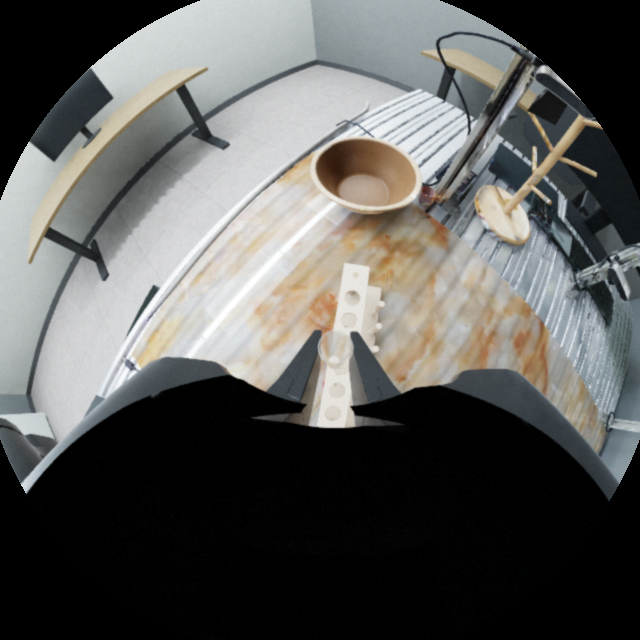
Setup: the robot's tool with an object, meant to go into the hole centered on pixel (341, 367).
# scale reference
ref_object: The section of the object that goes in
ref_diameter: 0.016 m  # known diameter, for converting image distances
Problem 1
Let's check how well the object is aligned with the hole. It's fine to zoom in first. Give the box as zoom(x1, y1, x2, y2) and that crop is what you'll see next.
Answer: zoom(290, 320, 390, 420)
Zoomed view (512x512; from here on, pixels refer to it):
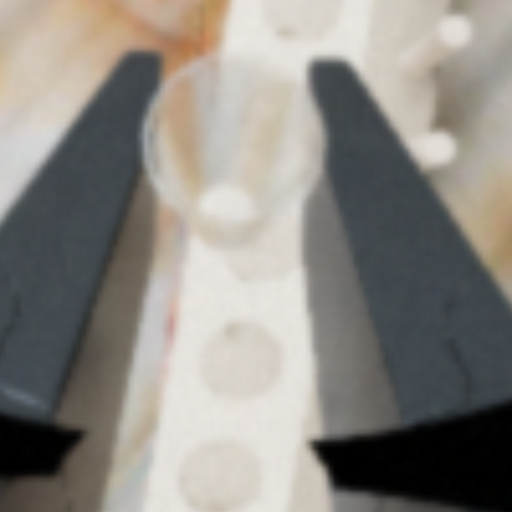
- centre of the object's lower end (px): x=224, y=217
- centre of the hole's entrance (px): x=264, y=243
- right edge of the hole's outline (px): x=306, y=242
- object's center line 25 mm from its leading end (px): x=225, y=212
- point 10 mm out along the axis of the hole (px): x=265, y=244

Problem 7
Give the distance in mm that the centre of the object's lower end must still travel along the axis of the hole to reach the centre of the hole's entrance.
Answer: Hard to tell from nearly end-on: probably 0 to 6 mm. A look from the side would help.
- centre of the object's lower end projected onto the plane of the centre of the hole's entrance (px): x=224, y=217
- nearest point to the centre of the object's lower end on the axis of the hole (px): x=264, y=243
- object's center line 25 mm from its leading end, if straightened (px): x=223, y=219

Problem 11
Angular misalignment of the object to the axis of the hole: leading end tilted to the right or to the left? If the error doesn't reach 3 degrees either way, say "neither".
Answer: neither

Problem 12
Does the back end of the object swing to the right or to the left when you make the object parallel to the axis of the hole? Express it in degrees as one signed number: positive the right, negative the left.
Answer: -1

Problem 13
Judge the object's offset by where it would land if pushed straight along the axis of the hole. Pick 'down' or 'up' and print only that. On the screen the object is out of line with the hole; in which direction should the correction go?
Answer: down

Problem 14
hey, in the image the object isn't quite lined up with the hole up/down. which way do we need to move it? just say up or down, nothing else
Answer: down

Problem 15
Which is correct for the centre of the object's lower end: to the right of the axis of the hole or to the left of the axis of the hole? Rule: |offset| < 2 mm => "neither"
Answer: left

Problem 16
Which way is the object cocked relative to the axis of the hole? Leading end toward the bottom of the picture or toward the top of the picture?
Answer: down

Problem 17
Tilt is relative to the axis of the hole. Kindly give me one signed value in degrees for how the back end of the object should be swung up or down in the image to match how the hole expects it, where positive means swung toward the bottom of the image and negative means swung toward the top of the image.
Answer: +3°
